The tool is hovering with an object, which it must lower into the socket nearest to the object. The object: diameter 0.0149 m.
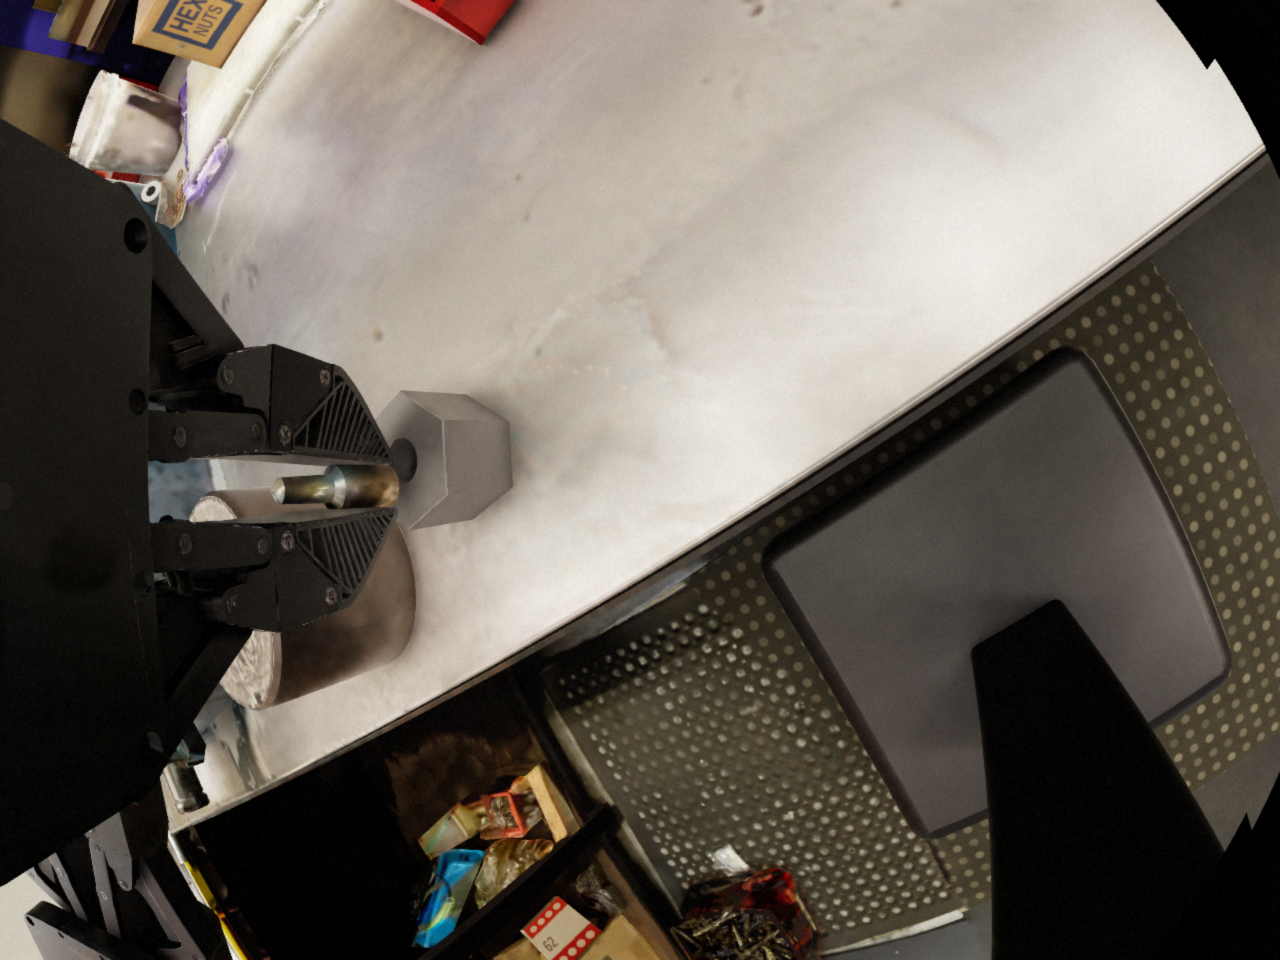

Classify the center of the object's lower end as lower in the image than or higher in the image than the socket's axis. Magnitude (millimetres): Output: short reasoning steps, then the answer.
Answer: Leading end at [385, 486], socket at [402, 460]
Gap along the axis ≈ 6.1 mm
Pushed straight in, it lands at [398, 484]
Its miss has a component of 24.0 px down in the image
Scale that way ≈ 2.91 px/mm
Offset = 24.0 / 2.91 = 8.2 mm
Answer: Lower, 8.2 mm
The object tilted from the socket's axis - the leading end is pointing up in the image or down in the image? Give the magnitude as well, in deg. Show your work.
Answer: Leading end at [385, 486]
30 mm back along its center line: [311, 489]
If it were straight, that would be at [312, 493]
The difference has a component of 3.9 px up in the image
At about 3.28 px/mm, that's 3.9 / 3.28 = 1.2 mm
Its tail end leans asin(1.2 / 30) = 2° that way, so its leading end points down in the image
Answer: Down, 2°
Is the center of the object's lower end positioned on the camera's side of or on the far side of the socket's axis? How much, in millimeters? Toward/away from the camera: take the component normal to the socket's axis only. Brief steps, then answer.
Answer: Leading end at [385, 486], socket at [402, 460]
Gap along the axis ≈ 6.1 mm
Pushed straight in, it lands at [398, 484]
Its miss has a component of 5.0 px away from the camera
Scale that way ≈ 1.85 px/mm
Offset = 5.0 / 1.85 = 2.7 mm
Answer: Far side, 2.7 mm
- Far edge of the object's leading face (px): [372, 486]
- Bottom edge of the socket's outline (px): [403, 483]
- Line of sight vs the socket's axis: 49°
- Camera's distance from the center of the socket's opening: 21.5 cm
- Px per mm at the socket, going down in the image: 2.9
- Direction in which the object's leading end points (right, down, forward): [0.48, -0.03, 0.88]
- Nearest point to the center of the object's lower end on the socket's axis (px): [388, 461]
